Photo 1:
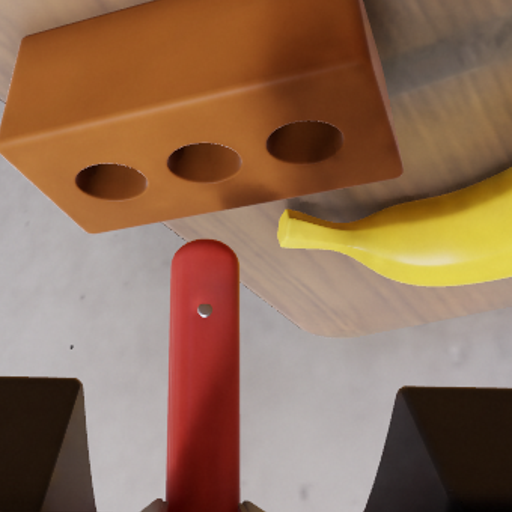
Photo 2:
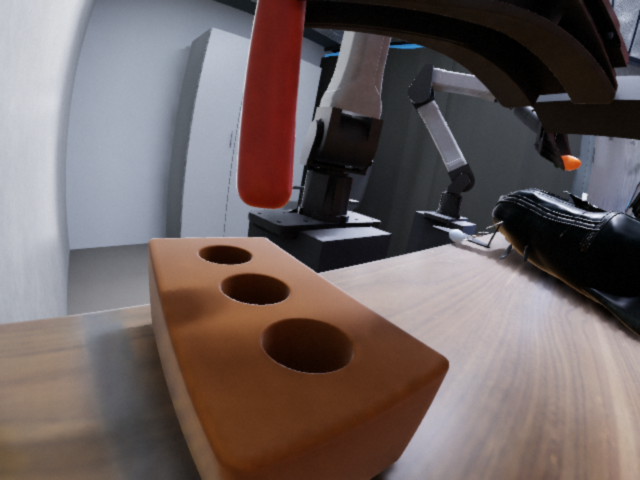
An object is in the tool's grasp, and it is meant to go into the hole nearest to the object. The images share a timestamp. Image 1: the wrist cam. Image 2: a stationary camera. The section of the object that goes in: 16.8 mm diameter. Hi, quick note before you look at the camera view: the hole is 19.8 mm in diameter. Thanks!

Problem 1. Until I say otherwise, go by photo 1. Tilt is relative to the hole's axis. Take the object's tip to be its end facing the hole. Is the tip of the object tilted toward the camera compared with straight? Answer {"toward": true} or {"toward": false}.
{"toward": true}
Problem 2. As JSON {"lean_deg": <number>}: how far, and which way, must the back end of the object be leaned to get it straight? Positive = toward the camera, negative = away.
{"lean_deg": 3.4}
